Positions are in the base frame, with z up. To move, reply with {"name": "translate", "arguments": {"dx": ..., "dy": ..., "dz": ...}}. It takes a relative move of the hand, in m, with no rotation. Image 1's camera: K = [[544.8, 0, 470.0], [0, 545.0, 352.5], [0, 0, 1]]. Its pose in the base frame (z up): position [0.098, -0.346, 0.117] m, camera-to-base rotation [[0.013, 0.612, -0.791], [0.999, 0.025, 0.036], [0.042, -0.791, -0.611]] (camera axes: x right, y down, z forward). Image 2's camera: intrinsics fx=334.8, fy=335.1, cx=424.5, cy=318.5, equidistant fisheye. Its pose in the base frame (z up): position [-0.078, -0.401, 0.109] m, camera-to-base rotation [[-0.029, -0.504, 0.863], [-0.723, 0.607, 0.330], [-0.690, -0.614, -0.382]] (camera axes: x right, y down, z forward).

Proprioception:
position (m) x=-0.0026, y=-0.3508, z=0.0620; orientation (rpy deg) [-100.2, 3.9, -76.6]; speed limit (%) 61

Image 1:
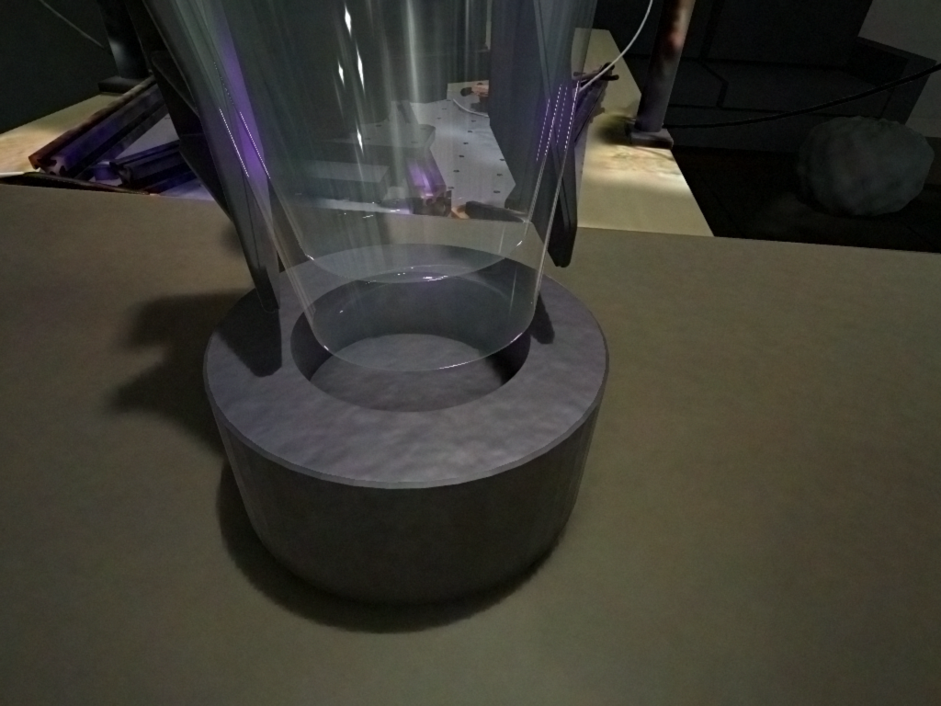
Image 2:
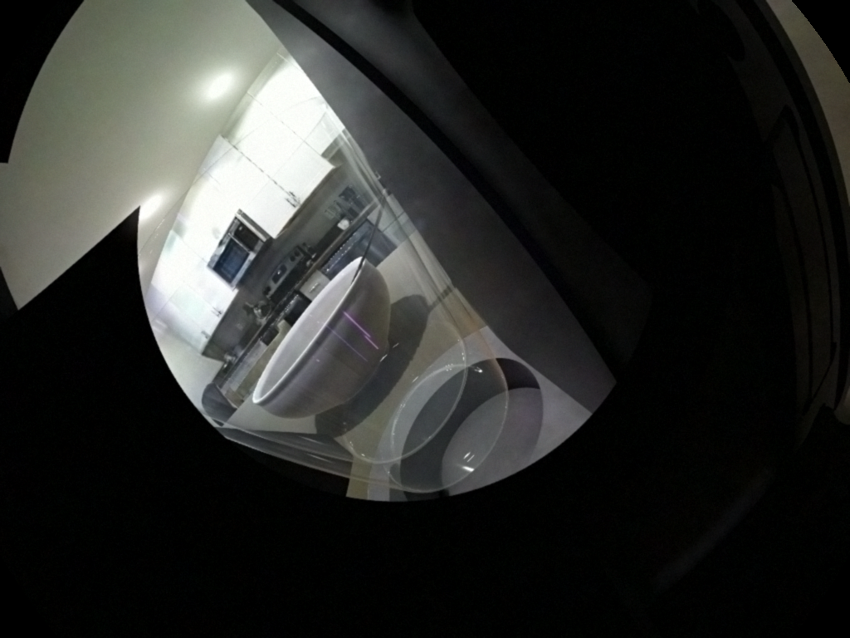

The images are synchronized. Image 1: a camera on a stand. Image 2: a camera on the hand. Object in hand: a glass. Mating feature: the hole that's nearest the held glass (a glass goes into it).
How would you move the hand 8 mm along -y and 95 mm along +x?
{"name": "translate", "arguments": {"dx": 0.0950, "dy": -0.0080, "dz": 0.0000}}

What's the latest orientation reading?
[-100.2, 3.9, -76.6]
